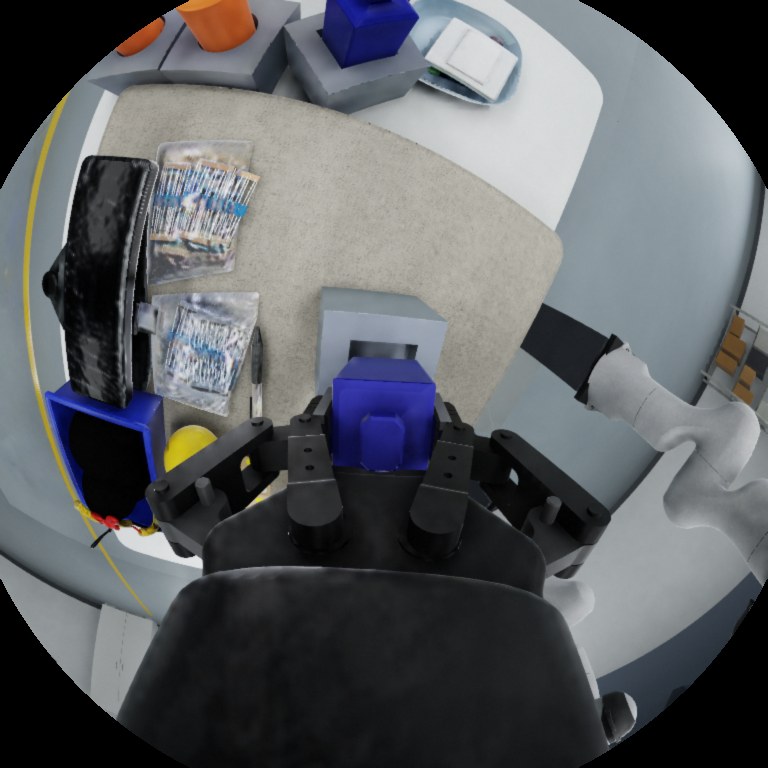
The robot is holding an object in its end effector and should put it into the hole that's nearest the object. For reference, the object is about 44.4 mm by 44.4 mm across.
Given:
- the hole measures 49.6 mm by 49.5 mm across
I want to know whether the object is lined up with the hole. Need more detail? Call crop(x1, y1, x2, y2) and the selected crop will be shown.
crop(250, 300, 500, 550)
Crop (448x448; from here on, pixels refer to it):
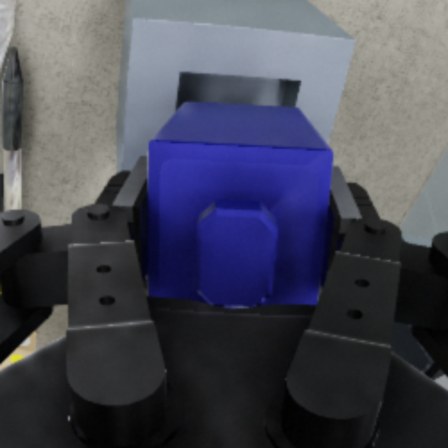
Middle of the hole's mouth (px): (232, 131)
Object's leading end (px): (238, 161)
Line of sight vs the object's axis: 13 degrees
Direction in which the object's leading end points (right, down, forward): [0.01, -0.21, 0.98]
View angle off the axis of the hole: 31 degrees
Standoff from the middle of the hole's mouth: 16.8 mm
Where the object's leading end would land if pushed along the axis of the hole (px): (230, 139)

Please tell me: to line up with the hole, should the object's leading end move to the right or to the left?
Right

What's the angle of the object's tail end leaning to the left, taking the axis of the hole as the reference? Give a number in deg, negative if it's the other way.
5

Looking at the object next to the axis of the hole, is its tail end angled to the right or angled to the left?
Left

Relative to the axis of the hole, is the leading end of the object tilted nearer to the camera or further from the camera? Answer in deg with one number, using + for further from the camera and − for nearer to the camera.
23

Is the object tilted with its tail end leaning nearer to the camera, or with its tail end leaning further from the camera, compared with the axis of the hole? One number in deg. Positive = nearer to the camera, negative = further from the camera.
23

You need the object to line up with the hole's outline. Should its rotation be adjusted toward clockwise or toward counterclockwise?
It should be adjusted toward clockwise.

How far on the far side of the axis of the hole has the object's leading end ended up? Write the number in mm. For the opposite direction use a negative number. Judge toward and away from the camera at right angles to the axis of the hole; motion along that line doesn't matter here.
3.3

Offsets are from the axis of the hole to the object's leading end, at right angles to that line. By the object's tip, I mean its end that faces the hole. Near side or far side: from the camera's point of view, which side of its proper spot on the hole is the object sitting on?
Far side
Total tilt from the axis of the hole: 23 degrees
